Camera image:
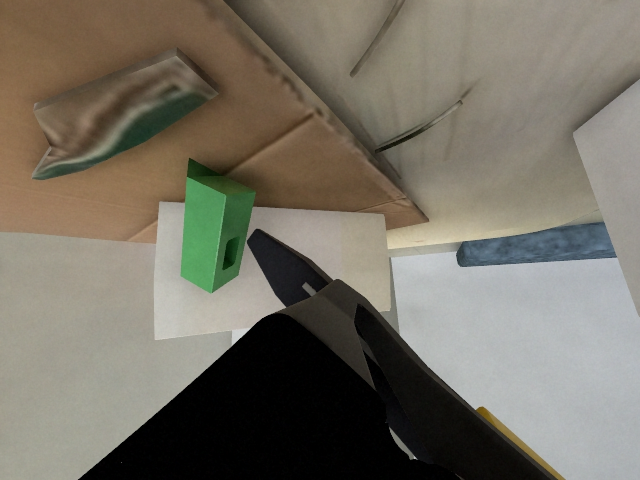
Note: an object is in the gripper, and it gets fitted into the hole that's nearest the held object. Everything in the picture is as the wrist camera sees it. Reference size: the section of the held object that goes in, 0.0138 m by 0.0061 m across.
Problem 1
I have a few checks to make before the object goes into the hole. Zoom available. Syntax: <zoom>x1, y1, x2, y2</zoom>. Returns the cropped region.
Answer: <zoom>200, 170, 380, 350</zoom>
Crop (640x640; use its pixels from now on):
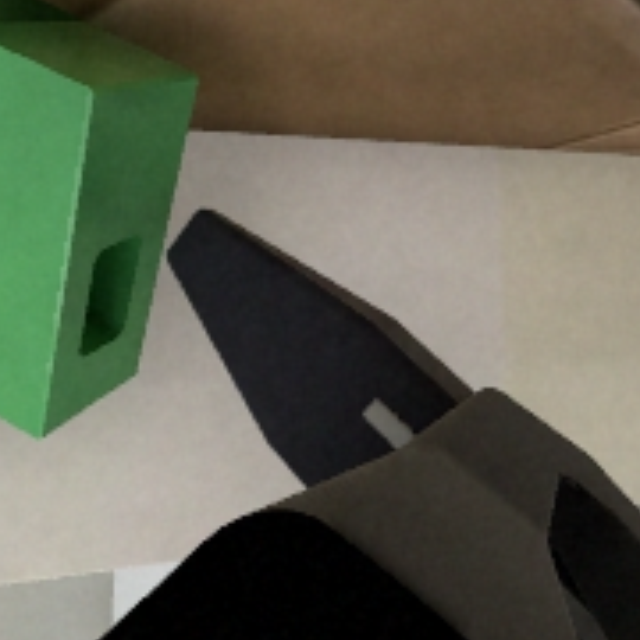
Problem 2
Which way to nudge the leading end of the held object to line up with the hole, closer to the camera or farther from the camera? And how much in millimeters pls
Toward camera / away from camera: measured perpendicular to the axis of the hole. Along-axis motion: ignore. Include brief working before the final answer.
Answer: Leading end at (185, 230), hole at (110, 296)
Gap along the axis ≈ 6.6 mm
Pushed straight in, it lands at (140, 208)
Its miss has a component of 19.8 px closer to the camera
Scale that way ≈ 4.26 px/mm
Offset = 19.8 / 4.26 = 4.6 mm
Answer: farther, 4.6 mm
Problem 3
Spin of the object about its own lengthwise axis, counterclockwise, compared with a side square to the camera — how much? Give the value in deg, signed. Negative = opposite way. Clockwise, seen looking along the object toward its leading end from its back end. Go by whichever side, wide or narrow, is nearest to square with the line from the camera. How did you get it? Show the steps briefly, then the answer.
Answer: Across its leading end, its midline runs from (166, 257) to (205, 202)
Square to the camera, that would run from (157, 254) to (212, 206)
So it's rolled about 24° counterclockwise
Answer: 24
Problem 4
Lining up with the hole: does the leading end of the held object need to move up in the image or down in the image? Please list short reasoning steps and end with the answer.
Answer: Leading end at (185, 230), hole at (110, 296)
Gap along the axis ≈ 6.6 mm
Pushed straight in, it lands at (140, 208)
Its miss has a component of 92.5 px up in the image
Scale that way ≈ 8.19 px/mm
Offset = 92.5 / 8.19 = 11.3 mm
Answer: down
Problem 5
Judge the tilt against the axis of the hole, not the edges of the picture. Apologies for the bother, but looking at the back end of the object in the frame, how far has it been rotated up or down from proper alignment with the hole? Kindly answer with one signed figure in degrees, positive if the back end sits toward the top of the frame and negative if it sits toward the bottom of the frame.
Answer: -17°
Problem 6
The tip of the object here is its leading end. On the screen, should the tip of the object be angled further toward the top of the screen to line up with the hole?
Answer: No
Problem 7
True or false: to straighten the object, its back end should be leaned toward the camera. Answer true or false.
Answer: false
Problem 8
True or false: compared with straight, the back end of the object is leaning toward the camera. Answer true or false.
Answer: true
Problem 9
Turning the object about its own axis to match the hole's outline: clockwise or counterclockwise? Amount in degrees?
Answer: counterclockwise, 16 degrees
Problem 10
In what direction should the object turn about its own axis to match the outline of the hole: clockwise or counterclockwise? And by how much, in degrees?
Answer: counterclockwise, 16 degrees
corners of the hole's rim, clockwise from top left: (95, 252), (143, 232), (123, 334), (77, 361)
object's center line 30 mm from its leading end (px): (356, 404)
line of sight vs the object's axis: 61 degrees
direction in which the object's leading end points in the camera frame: [-0.72, -0.65, 0.26]
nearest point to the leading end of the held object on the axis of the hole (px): (154, 319)
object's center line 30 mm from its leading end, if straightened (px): (404, 339)
